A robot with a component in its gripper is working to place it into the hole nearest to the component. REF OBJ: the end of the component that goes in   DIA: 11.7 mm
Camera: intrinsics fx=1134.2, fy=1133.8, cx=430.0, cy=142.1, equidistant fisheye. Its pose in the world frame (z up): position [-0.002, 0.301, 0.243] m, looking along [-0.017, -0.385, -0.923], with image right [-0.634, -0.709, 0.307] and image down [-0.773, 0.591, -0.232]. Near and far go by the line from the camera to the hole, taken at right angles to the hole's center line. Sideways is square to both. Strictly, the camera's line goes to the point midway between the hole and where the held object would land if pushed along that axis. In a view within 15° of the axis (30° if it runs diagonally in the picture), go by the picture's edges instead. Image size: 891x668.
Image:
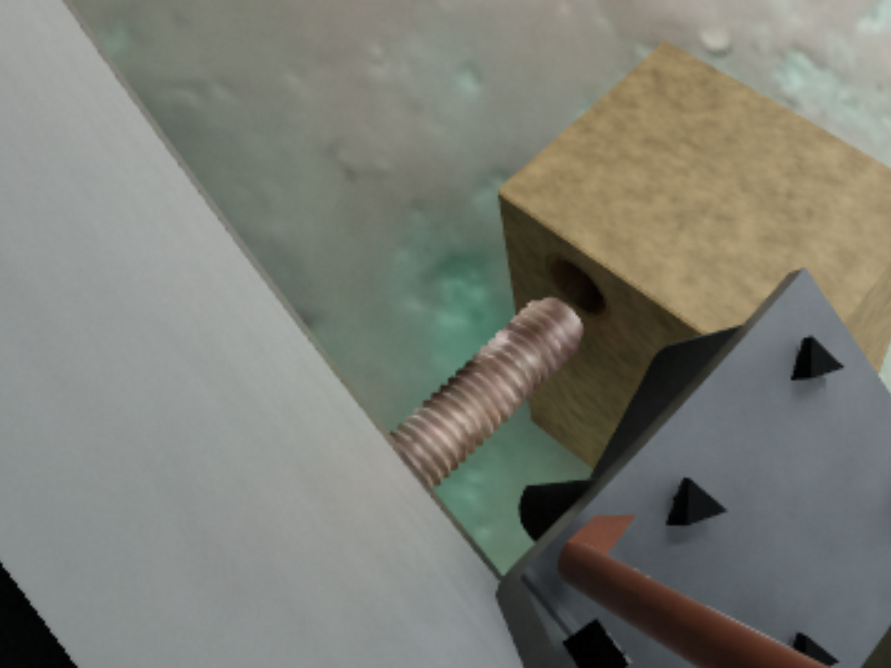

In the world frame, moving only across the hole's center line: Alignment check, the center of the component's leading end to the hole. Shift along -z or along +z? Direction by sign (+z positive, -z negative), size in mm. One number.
2
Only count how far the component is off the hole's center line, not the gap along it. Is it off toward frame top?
No
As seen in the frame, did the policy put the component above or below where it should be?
Below
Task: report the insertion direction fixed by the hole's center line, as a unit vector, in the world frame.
[0.00, -1.00, 0.00]
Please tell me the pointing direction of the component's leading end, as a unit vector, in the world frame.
[-0.01, -1.00, -0.05]
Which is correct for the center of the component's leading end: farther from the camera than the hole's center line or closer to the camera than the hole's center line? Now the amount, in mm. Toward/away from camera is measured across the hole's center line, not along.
Farther, 2 mm
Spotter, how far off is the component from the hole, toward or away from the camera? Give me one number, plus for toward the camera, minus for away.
-2 mm
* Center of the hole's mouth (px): [577, 287]
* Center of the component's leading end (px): [563, 317]
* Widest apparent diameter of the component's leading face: 58 px
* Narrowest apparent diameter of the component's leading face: 24 px
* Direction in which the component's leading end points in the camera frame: [0.70, -0.57, 0.43]
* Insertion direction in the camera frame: [0.71, -0.59, 0.38]
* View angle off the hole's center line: 67 degrees
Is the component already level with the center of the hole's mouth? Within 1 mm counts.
No
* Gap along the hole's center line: 5 mm
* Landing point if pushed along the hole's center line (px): [582, 299]
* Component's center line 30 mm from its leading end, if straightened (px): [438, 436]
